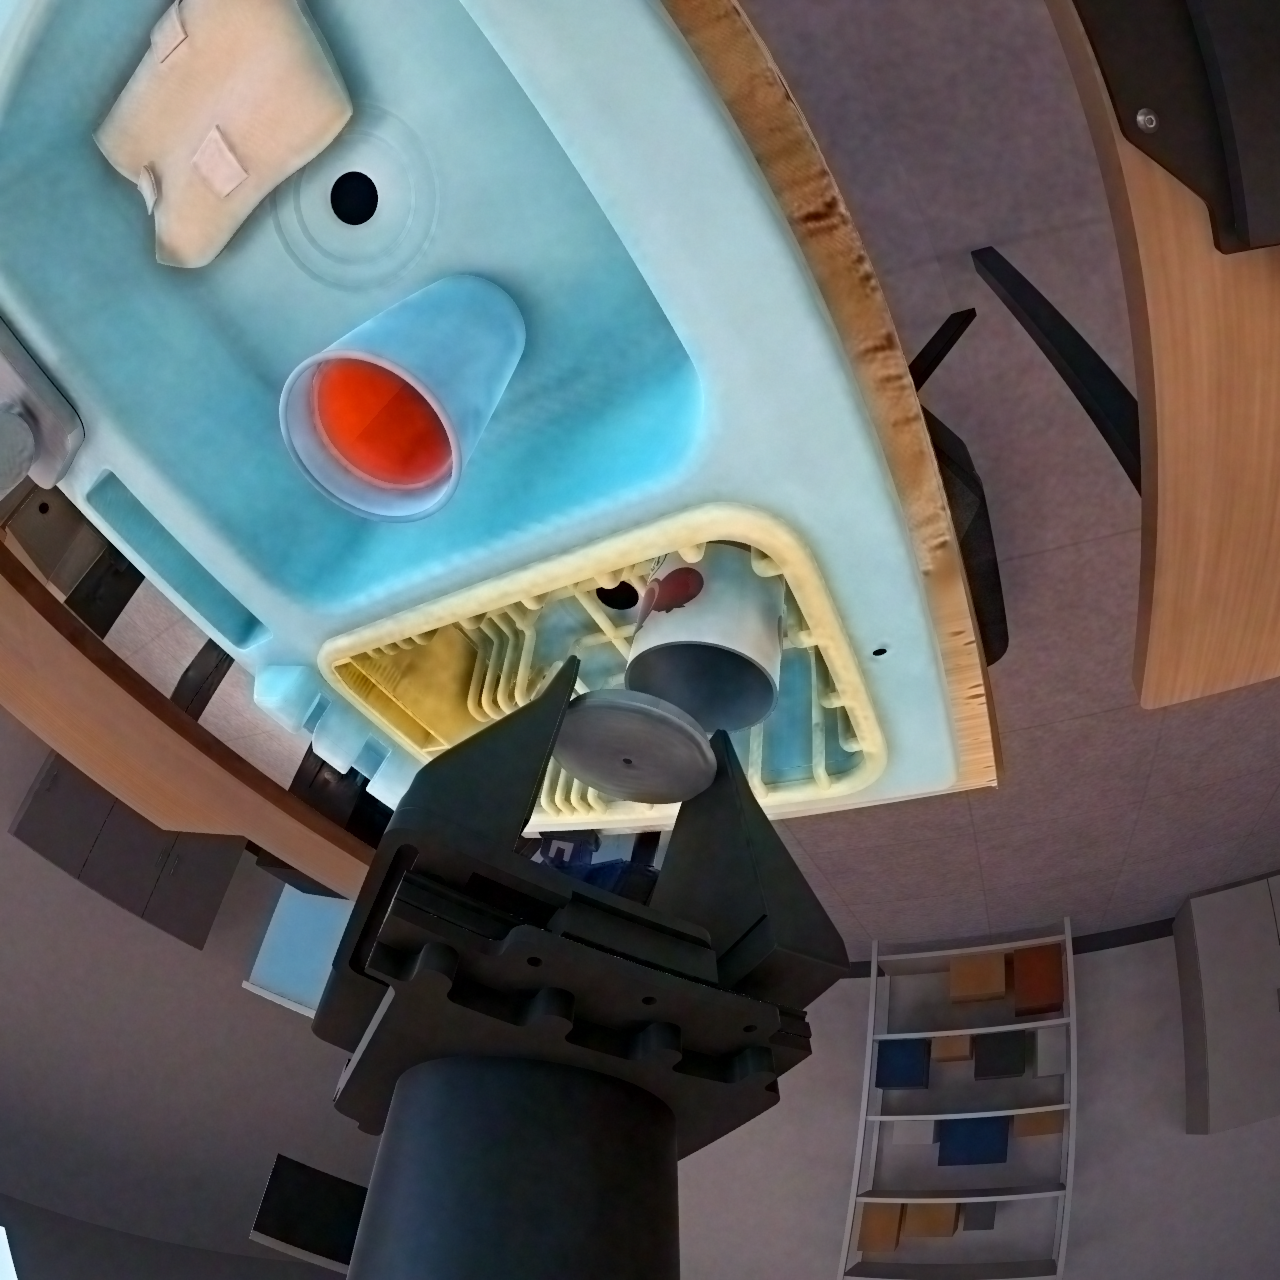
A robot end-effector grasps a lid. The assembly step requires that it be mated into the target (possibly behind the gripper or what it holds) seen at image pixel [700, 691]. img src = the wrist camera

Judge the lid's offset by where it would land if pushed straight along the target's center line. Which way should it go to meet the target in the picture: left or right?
Right
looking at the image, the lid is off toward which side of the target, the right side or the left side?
the left side
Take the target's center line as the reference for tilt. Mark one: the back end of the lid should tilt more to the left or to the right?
right
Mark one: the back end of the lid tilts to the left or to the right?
left
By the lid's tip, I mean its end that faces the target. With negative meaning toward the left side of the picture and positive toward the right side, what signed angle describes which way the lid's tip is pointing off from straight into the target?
+3°
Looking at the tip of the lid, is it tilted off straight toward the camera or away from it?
Away
